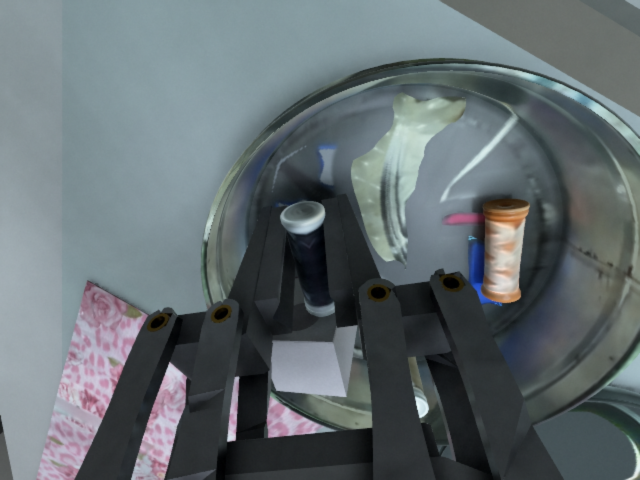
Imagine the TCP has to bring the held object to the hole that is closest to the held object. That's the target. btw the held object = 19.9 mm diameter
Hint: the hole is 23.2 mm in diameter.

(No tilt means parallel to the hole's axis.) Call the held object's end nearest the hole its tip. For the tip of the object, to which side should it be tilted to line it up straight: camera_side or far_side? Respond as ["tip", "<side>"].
["tip", "camera_side"]
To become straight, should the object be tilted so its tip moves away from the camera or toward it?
It should be tilted so its tip moves toward the camera.
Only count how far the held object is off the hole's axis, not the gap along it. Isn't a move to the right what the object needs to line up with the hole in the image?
No
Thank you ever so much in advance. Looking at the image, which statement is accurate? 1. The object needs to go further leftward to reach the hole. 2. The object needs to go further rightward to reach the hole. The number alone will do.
1
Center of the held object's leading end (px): x=323, y=302
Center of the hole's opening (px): x=300, y=315
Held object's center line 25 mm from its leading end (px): x=315, y=269
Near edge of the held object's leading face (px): x=327, y=316
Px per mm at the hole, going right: 1.8
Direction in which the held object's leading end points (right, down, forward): [0.17, 0.81, 0.57]
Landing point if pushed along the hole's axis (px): x=324, y=309
